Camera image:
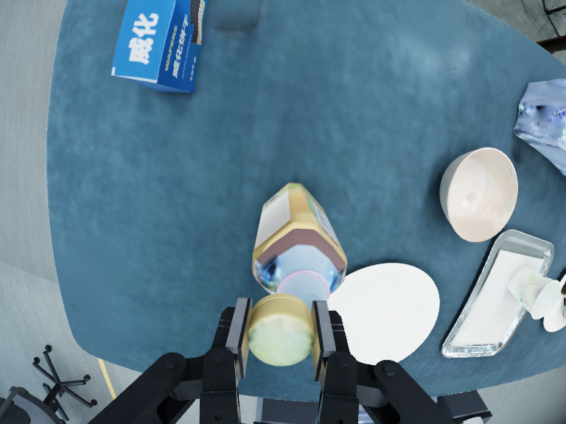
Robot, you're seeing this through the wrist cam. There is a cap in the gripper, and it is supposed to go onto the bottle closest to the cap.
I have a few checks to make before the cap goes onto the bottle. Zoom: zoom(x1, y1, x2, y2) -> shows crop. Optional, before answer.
zoom(200, 200, 380, 380)
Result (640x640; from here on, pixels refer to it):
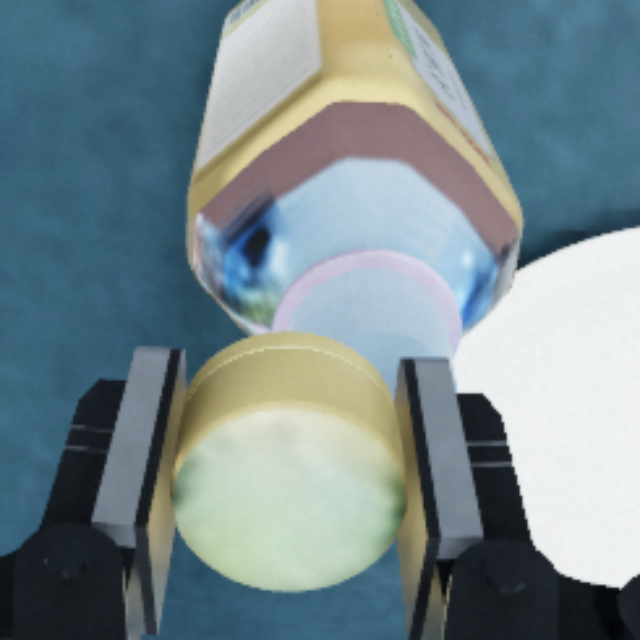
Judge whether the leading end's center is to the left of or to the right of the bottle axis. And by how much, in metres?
Left, 0.0137 m
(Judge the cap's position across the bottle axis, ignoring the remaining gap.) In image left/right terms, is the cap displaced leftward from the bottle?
Yes
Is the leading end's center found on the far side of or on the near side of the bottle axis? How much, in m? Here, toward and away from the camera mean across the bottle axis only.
Near side, 0.0061 m
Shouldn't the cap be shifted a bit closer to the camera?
No
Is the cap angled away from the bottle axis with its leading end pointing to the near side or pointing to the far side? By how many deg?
Far side, 7°
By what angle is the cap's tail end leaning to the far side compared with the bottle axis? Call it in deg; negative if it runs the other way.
-7
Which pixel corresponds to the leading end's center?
x=288, y=425
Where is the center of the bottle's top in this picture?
x=375, y=400
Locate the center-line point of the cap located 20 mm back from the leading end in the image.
x=287, y=502
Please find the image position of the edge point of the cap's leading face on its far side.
x=294, y=510
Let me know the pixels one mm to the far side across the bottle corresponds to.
4.8
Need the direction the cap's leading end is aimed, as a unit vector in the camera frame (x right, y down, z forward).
[0.00, -0.17, 0.99]
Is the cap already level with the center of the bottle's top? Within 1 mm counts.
No
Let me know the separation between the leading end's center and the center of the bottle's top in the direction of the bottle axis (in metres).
0.0132 m
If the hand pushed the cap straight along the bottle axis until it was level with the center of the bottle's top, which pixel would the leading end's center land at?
x=289, y=374
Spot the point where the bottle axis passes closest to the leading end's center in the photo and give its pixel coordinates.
x=380, y=451
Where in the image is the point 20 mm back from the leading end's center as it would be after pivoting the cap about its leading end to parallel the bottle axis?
x=286, y=515
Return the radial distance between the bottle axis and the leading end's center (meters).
0.0150 m
